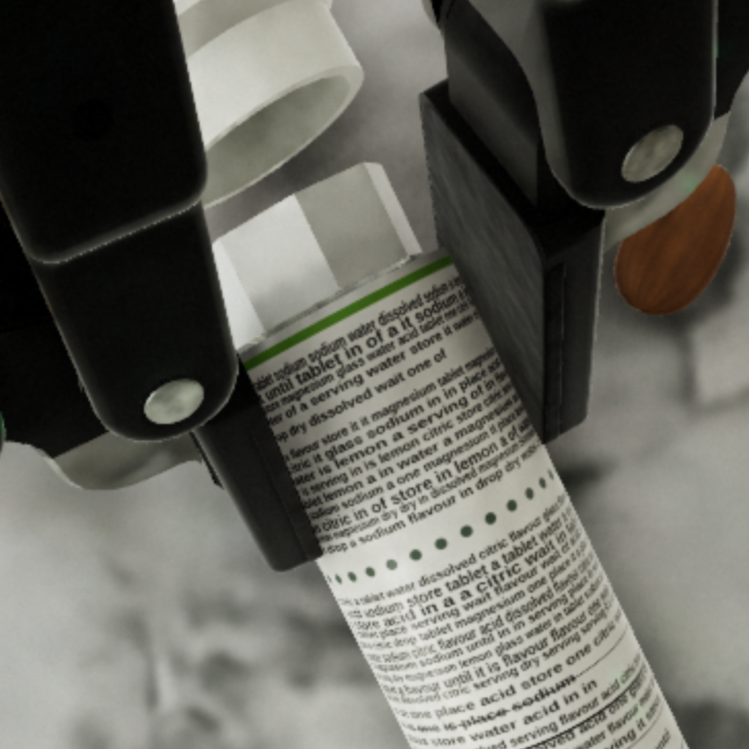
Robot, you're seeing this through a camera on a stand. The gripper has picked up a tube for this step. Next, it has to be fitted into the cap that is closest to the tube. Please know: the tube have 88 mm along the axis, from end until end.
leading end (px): [284, 214]
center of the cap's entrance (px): [259, 146]
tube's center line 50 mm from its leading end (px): [477, 604]
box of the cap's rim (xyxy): [171, 75, 350, 209]
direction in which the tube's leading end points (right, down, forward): [-0.46, -0.88, -0.12]

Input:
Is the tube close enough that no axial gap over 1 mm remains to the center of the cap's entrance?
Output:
no
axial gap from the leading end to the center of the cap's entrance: 10.0 mm
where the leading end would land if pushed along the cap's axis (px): [237, 136]

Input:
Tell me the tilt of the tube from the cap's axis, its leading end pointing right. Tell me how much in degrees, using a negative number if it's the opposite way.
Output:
5

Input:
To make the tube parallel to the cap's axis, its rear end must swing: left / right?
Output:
right

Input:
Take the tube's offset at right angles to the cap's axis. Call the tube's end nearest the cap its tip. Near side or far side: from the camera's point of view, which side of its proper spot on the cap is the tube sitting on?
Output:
Near side

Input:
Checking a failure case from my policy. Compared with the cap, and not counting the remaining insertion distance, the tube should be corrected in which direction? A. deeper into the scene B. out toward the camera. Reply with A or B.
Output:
A

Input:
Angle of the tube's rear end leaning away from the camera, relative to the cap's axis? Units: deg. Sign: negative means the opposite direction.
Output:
4

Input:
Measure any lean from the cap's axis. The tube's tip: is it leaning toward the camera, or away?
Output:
toward
